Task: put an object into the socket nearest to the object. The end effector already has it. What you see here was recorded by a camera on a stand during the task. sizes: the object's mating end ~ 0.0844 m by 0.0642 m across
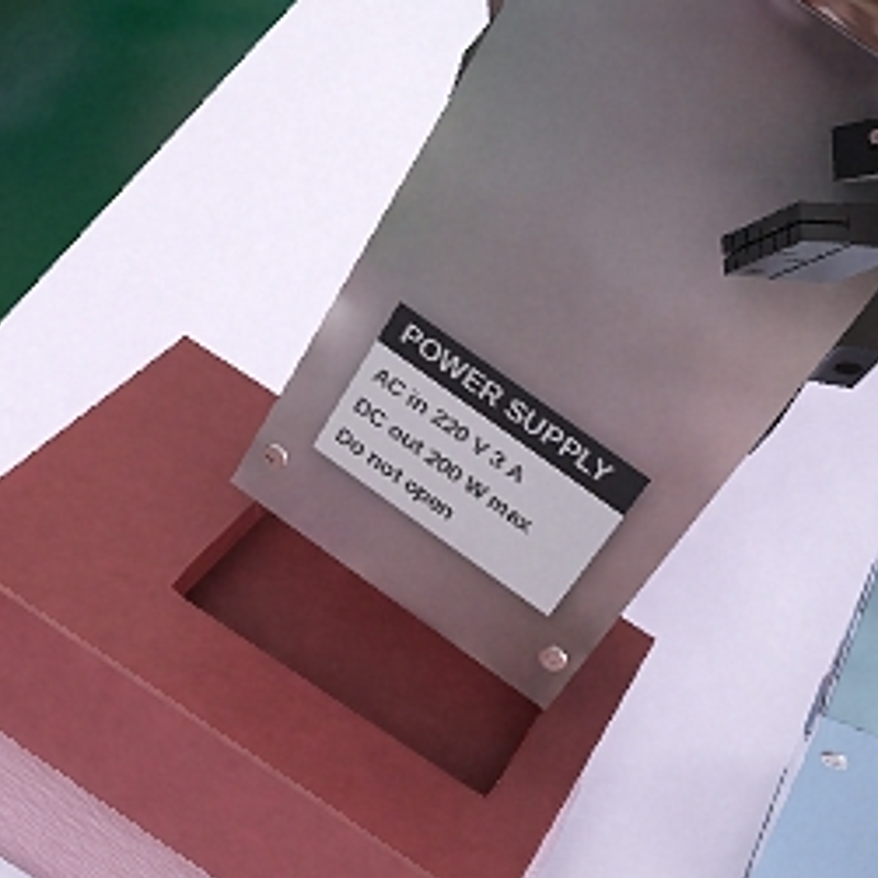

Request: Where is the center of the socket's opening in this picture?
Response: [385, 617]

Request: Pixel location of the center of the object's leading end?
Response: [439, 531]

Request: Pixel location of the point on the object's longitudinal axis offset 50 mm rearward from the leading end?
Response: [549, 369]

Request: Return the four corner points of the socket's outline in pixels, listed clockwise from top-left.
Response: [166, 586], [297, 459], [583, 645], [487, 800]

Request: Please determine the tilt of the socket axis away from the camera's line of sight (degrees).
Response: 50 deg

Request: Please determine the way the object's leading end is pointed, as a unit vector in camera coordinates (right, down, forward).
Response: [-0.46, 0.70, 0.55]

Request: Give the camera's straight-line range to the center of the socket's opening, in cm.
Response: 42.3 cm

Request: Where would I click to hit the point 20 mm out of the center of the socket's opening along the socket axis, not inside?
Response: [418, 559]

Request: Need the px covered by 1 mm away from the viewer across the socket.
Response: 2.7

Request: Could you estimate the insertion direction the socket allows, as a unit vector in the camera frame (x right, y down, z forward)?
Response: [-0.38, 0.71, 0.60]

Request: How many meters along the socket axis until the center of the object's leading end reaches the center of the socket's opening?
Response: 0.0267 m

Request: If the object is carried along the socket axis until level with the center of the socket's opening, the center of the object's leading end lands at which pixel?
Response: [394, 609]

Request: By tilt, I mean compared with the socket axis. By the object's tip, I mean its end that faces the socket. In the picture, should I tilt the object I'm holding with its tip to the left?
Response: No

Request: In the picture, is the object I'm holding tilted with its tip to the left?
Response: Yes

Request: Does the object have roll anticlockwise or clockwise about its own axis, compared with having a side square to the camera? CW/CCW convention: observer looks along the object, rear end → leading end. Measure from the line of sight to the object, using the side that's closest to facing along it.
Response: clockwise

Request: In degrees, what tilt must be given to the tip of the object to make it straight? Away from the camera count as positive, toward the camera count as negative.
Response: +3°

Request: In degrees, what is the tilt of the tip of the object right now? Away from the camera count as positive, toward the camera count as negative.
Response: -3°

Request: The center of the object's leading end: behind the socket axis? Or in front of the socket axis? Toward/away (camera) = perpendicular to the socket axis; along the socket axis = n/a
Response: behind

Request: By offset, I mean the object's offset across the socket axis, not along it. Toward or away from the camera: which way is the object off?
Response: Away from the camera

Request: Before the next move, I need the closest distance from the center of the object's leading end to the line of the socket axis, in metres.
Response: 0.0044 m
